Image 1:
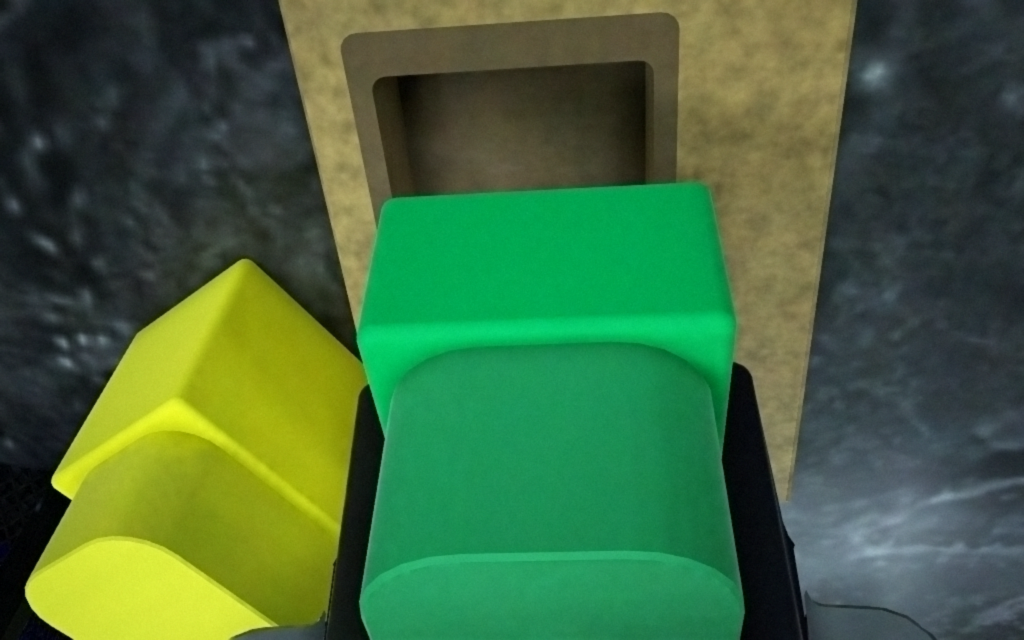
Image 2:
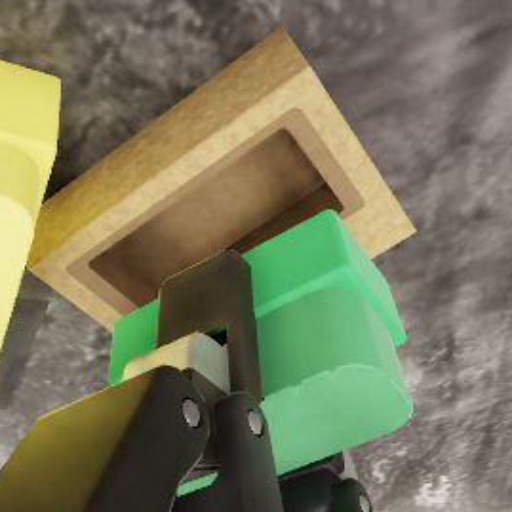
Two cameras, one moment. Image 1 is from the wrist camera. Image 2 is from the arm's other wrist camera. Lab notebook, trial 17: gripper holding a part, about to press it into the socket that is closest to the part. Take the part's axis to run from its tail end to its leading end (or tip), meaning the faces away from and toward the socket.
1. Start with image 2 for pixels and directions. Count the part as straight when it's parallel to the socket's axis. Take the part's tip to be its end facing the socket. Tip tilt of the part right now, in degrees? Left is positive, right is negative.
-7°

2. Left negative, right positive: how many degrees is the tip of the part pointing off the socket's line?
7°

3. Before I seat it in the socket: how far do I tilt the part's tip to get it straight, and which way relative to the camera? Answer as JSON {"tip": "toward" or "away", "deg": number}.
{"tip": "away", "deg": 3}

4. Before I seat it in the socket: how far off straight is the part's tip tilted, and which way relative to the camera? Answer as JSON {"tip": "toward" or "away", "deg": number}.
{"tip": "toward", "deg": 3}

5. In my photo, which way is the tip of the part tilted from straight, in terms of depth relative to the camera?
Toward the camera

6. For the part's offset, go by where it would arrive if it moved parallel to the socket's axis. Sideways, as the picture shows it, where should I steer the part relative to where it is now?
Further left

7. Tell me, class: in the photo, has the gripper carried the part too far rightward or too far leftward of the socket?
It has carried it too far rightward.

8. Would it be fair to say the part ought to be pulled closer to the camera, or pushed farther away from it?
pulled
